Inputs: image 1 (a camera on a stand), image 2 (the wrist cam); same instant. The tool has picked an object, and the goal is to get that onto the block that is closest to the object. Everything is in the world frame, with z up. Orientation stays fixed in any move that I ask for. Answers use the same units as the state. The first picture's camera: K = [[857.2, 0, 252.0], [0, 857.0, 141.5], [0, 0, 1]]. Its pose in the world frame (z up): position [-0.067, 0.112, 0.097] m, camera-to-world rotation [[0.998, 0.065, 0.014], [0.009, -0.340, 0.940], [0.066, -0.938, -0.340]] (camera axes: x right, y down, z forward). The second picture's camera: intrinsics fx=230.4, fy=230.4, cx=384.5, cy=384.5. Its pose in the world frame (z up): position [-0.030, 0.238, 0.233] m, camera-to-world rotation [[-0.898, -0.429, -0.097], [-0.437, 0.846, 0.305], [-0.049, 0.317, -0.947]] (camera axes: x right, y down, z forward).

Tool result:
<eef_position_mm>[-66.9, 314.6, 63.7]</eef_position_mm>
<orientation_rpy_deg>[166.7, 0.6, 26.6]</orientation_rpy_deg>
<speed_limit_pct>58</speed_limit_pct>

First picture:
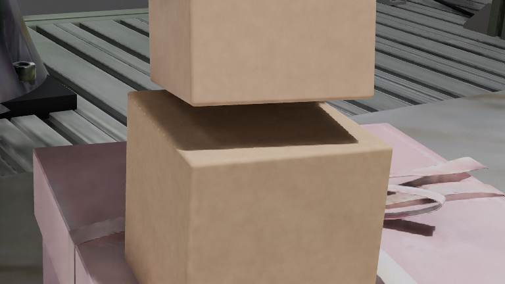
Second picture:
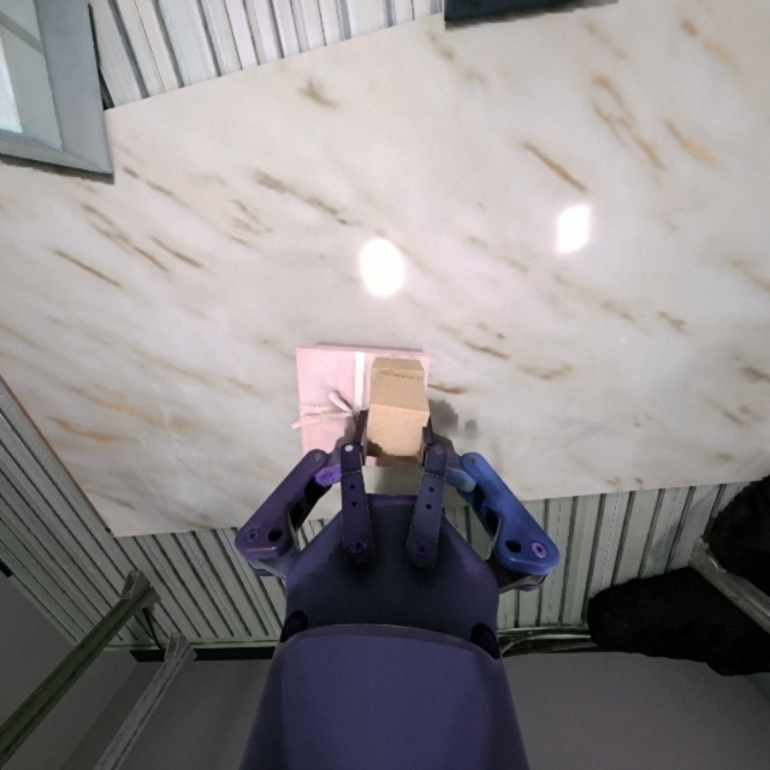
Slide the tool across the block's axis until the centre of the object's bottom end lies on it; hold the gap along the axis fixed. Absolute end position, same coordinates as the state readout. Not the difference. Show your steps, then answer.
Now at [-66.9, 314.6, 63.7]
Move by [0.2, -0.8, 0.0]
x: -66.9 + 0.2 = -66.7
y: 314.6 - 0.8 = 313.8
z: 63.7 + 0.0 = 63.7
=> [-66.7, 313.8, 63.7]
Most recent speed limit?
58%
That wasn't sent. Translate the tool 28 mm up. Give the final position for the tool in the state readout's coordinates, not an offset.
[-66.9, 314.6, 91.7]
